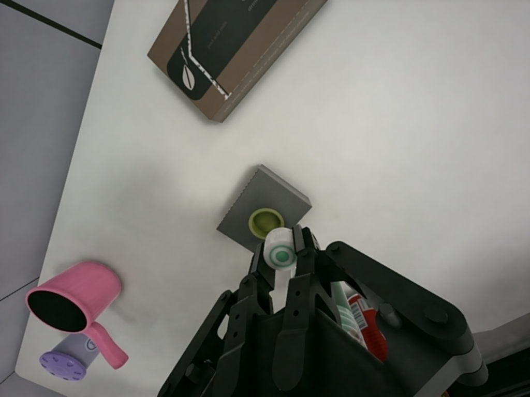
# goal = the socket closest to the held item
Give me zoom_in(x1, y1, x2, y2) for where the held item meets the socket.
zoom_in(240, 160, 350, 270)
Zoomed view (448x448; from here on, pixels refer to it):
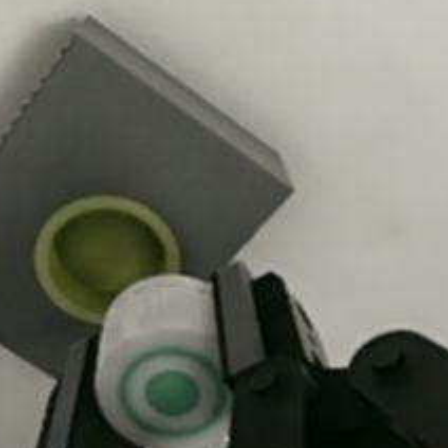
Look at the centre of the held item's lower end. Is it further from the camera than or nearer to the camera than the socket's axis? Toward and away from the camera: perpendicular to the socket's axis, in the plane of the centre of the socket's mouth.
nearer
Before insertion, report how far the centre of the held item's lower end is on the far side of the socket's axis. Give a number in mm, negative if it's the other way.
-3.5
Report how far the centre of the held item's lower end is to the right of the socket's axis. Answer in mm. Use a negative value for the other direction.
16.9
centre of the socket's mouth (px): (106, 262)
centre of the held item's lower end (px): (171, 335)
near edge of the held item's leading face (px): (177, 274)
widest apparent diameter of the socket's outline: 120 px
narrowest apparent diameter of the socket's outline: 105 px
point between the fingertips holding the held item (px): (178, 351)
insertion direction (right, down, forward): [0.08, -0.35, 0.93]
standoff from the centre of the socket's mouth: 35.4 mm
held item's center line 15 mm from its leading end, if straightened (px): (172, 379)
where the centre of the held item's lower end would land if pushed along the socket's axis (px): (170, 256)
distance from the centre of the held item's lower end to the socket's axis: 17.2 mm
